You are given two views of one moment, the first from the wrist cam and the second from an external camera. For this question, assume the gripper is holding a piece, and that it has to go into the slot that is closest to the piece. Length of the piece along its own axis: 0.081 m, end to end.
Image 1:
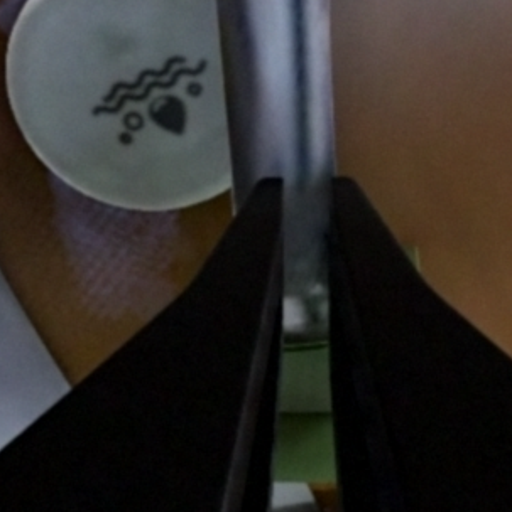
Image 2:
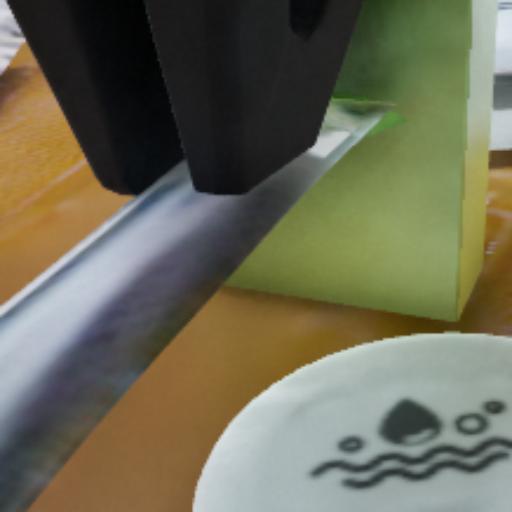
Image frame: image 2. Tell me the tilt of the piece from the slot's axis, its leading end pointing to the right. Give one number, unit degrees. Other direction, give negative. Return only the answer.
-0.3
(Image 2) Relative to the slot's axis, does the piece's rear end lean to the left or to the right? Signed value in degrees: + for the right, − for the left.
0.3
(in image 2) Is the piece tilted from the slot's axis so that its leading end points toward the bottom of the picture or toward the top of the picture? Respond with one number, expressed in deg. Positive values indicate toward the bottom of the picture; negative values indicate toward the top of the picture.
-0.3
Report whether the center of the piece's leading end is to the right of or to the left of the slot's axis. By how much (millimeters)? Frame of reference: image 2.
0 mm
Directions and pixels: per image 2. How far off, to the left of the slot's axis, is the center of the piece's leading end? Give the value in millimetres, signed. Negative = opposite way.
0
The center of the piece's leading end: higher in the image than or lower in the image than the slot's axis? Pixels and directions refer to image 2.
higher
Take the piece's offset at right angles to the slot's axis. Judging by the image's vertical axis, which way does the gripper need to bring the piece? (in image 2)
Down
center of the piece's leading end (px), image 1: (296, 348)
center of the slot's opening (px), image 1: (293, 341)
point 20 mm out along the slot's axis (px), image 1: (286, 228)
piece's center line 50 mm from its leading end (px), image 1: (275, 24)
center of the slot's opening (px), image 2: (330, 114)
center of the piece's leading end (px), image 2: (324, 96)
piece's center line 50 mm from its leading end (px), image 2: (54, 347)
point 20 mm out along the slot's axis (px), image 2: (254, 186)
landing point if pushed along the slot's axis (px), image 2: (325, 96)
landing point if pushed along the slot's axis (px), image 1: (296, 349)
